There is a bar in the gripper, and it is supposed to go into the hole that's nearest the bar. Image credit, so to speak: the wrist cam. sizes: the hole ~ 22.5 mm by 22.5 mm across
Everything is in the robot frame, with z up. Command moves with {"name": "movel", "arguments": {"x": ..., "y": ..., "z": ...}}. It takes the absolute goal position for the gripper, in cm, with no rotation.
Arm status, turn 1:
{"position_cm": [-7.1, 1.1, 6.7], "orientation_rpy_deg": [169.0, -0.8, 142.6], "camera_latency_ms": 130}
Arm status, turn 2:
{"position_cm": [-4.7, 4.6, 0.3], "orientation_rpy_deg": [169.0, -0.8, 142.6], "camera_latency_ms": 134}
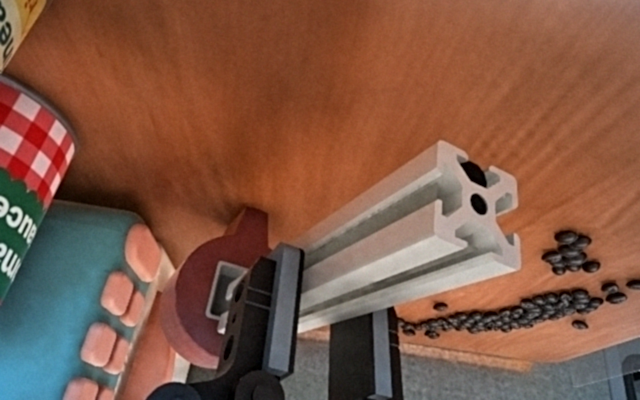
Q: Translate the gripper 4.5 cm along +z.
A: {"name": "movel", "arguments": {"x": -4.7, "y": 4.6, "z": 4.8}}
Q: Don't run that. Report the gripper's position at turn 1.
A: [-7.1, 1.1, 6.7]
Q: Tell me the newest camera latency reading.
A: 134 ms
